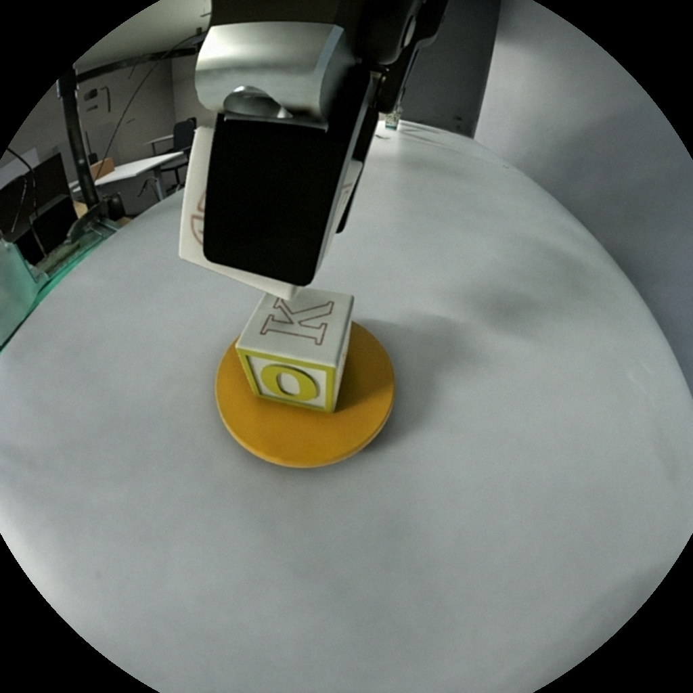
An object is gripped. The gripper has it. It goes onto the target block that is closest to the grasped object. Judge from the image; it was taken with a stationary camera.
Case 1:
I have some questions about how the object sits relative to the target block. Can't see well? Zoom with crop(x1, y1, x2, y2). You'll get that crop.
crop(140, 120, 470, 450)
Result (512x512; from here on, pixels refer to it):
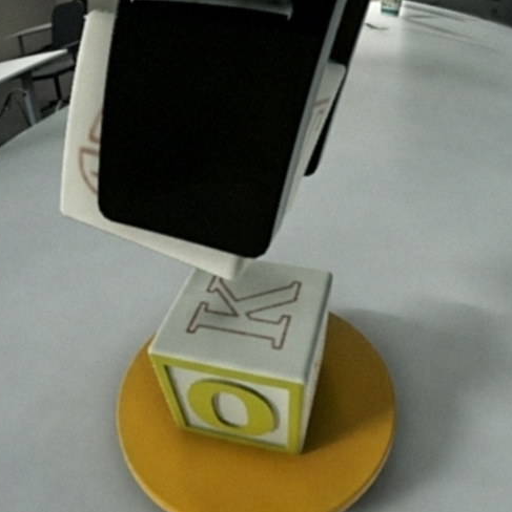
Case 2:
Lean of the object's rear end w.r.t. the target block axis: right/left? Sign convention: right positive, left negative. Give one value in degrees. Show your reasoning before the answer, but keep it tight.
Lower end at [184, 211]
10 mm back along its center line: [198, 156]
If it were straight, that would be at [177, 158]
The difference has a component of 20.0 px right
At about 6.43 px/mm, that's 20.0 / 6.43 = 3.1 mm
Its rear end leans asin(3.1 / 10) = 18° that way, so its lower end points left
Answer: 18
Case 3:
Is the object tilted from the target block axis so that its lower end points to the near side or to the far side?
near side
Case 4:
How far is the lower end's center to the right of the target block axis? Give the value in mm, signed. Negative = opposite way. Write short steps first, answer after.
Lower end at [184, 211], target block at [246, 305]
Gap along the axis ≈ 20.5 mm
Pushed straight on, it lands at [198, 298]
Its miss has a component of 46.0 px left
Scale that way ≈ 5.07 px/mm
Offset = 46.0 / 5.07 = 9.1 mm
Answer: -9.1
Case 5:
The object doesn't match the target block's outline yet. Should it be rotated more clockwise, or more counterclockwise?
It should be rotated more counterclockwise.
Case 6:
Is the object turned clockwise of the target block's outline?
Yes.
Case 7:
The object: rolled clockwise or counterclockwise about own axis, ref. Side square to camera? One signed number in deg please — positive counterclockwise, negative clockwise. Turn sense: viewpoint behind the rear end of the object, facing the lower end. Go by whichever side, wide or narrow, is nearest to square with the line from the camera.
-22
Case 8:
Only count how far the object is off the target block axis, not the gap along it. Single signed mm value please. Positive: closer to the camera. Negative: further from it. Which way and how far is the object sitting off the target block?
-3.8
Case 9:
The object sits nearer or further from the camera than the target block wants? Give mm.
Further, 3.8 mm.
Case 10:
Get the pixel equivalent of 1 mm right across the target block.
5.1
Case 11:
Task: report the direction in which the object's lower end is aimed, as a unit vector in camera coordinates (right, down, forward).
[-0.35, 0.70, 0.62]
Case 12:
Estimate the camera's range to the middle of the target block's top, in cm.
8.2 cm
